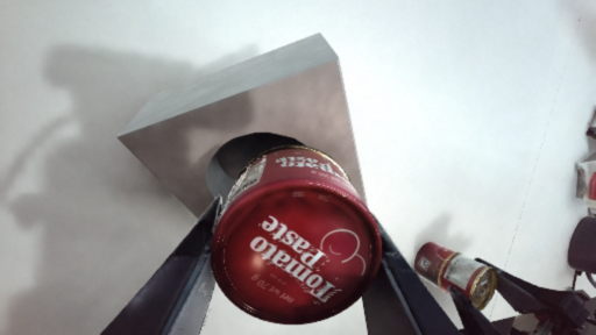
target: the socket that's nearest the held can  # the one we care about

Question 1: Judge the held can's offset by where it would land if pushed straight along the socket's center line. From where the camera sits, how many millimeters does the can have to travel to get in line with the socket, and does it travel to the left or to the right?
11.5 mm, to the left
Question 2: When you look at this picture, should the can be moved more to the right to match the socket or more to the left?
left
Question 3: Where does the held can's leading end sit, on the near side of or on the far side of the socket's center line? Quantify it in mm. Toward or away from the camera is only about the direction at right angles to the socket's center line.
far side, 0.8 mm
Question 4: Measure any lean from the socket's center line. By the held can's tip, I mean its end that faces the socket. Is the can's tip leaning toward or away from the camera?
It's leaning away from the camera.
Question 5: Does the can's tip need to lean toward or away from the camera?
It needs to lean toward the camera.
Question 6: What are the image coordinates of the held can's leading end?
(293, 203)
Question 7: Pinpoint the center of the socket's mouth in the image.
(267, 182)
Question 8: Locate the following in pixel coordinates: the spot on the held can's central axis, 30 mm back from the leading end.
(296, 244)
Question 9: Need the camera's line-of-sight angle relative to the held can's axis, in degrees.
26°
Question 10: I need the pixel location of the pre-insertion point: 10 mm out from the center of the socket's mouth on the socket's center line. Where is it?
(267, 197)
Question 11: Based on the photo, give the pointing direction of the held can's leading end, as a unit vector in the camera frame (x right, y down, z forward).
[-0.05, -0.30, 0.95]
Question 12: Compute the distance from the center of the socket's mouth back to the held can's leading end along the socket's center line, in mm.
13.9 mm
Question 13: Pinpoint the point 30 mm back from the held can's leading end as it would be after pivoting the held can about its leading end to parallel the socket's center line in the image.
(299, 268)
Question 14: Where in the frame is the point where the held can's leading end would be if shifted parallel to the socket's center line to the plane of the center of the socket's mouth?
(290, 182)
